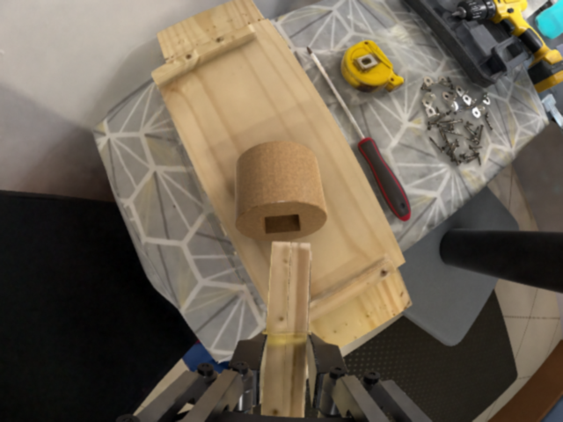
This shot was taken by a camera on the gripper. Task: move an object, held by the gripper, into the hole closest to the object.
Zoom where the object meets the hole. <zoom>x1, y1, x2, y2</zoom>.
<zoom>100, 140, 370, 410</zoom>
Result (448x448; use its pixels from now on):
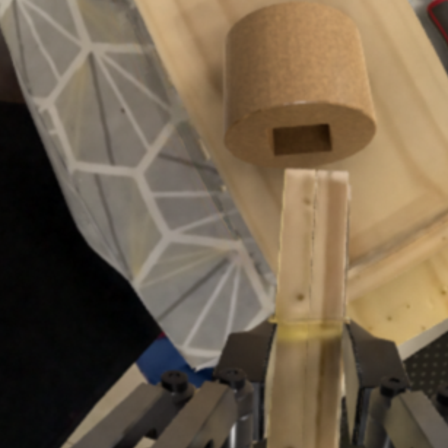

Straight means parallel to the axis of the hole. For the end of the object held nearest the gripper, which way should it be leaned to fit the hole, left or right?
right

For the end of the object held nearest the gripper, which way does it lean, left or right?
left

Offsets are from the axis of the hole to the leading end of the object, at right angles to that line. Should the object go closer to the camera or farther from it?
Farther

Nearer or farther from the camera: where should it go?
farther

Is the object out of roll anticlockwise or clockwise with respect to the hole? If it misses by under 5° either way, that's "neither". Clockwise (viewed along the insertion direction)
neither

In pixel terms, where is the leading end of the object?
[318, 180]

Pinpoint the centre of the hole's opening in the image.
[301, 140]

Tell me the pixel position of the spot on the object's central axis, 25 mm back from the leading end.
[315, 243]

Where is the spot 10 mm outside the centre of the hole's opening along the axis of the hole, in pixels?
[303, 162]

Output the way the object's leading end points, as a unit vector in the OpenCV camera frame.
[0.06, -0.89, 0.46]

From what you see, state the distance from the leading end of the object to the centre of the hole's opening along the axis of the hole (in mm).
20.3 mm

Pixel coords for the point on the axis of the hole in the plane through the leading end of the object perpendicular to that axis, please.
[305, 186]

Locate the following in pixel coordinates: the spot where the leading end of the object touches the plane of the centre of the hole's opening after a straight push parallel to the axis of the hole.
[313, 134]

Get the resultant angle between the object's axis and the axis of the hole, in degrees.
8°
